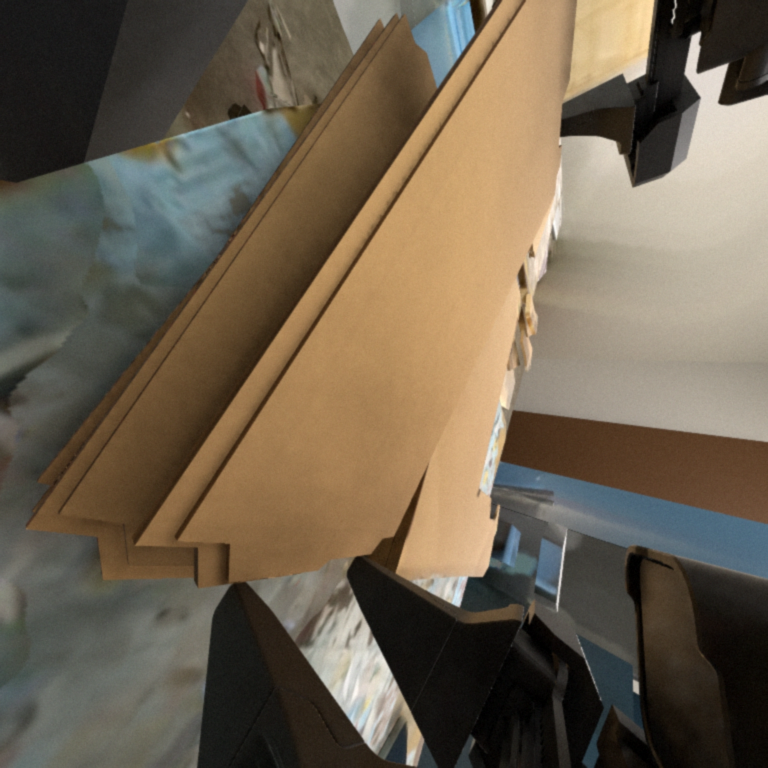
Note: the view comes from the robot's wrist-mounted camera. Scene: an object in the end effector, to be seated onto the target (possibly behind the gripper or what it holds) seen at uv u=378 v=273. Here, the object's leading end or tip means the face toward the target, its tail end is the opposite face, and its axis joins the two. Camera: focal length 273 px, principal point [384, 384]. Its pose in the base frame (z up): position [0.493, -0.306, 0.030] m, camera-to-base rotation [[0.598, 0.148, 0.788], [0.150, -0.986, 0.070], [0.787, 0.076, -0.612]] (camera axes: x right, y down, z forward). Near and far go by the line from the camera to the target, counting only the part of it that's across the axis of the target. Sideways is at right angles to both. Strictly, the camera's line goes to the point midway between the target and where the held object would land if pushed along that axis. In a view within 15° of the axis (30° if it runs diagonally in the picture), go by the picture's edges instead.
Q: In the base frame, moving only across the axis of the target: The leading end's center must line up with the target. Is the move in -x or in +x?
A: -x

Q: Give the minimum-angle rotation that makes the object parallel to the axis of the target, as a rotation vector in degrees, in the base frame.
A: [-11, -3, 0]

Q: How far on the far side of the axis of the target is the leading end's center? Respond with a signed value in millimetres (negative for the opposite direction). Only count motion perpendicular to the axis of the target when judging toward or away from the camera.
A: +8

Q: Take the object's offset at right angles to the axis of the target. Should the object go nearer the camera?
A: Yes

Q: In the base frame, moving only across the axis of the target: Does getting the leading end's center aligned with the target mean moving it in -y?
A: yes

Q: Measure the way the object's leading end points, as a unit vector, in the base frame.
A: [-0.06, 0.20, -0.98]
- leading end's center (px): [459, 261]
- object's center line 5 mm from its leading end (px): [468, 261]
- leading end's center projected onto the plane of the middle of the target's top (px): [387, 276]
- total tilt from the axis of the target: 11.9°
